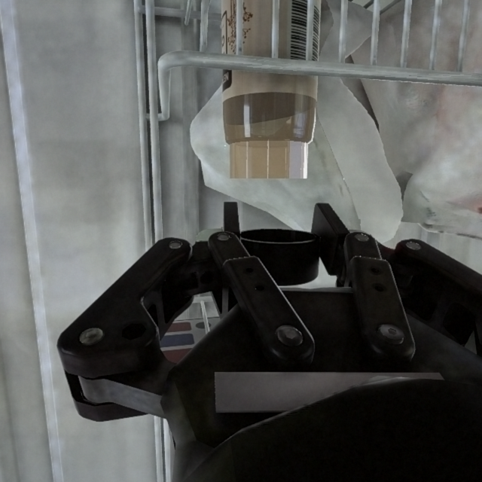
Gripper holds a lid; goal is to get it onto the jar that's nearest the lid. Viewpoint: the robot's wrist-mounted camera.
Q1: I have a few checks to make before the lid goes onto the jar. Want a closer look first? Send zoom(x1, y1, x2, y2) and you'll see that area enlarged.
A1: zoom(190, 120, 340, 270)
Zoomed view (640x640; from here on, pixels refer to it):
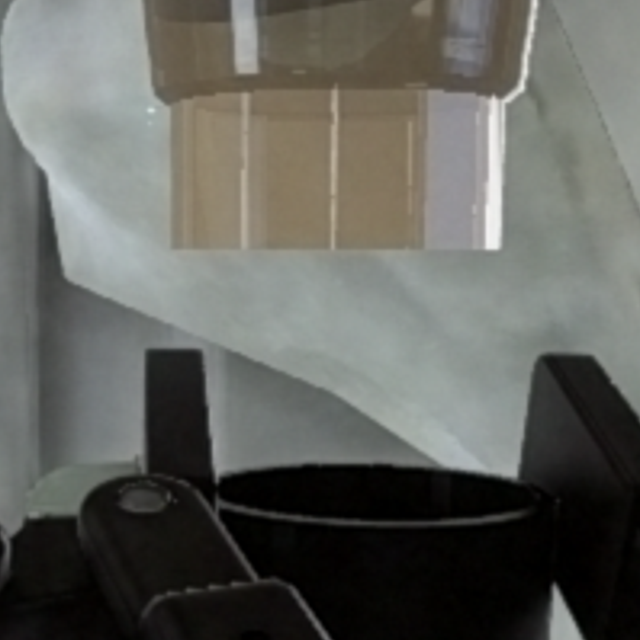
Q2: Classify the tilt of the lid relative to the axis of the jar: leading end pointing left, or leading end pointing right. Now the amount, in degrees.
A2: 0°
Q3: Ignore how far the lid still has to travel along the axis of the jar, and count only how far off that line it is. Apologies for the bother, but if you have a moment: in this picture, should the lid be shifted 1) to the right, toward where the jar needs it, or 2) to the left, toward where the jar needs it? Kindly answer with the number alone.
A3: 2
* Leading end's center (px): [371, 489]
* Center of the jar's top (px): [332, 251]
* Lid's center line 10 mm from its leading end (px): [368, 570]
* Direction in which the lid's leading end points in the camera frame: [0.01, -0.98, -0.19]
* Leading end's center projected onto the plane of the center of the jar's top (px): [379, 251]
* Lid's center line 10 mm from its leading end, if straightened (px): [368, 570]
